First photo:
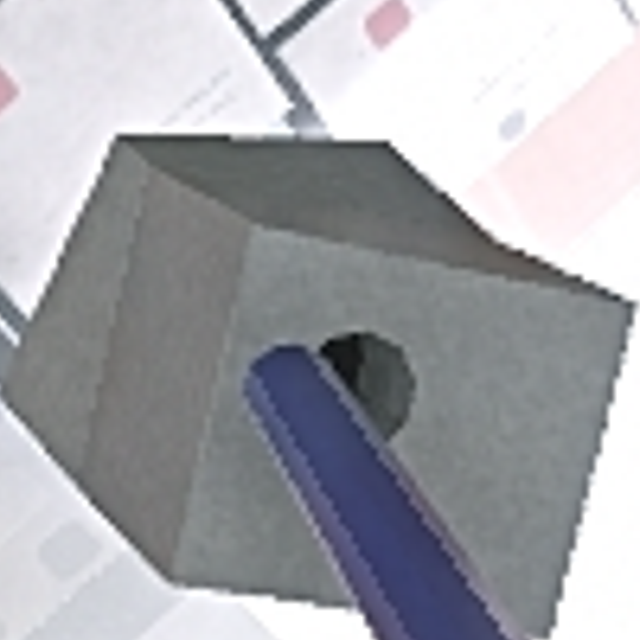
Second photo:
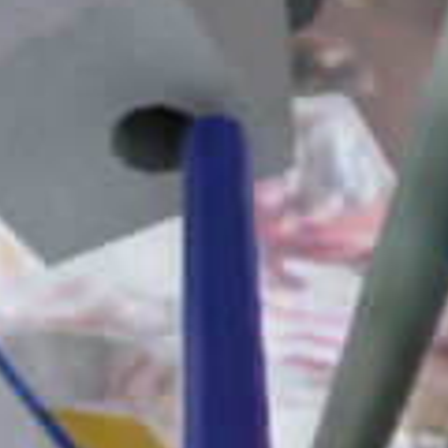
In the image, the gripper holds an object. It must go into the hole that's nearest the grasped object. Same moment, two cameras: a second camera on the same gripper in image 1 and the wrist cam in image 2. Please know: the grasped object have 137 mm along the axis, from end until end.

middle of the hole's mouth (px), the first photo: (355, 393)
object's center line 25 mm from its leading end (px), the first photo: (356, 494)
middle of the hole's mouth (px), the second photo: (157, 140)
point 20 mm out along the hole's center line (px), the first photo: (436, 446)
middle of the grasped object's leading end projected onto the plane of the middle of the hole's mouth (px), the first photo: (273, 376)
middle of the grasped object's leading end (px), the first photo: (288, 387)
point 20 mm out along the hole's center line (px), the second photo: (157, 268)
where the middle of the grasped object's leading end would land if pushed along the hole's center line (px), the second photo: (214, 116)
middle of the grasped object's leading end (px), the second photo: (215, 143)
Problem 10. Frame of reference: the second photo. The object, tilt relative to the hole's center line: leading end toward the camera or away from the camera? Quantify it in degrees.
9° away
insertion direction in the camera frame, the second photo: [-0.02, -0.88, 0.47]
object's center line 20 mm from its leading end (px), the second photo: (219, 256)
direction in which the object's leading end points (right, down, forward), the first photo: [-0.26, -0.35, 0.90]
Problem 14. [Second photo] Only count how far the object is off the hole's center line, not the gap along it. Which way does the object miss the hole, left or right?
right
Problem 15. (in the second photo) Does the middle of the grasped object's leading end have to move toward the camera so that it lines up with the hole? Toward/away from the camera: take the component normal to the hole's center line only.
no
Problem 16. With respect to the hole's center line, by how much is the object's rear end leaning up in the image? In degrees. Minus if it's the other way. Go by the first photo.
-6
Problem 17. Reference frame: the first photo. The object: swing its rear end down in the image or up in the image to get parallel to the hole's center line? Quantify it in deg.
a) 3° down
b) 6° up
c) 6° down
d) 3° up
b
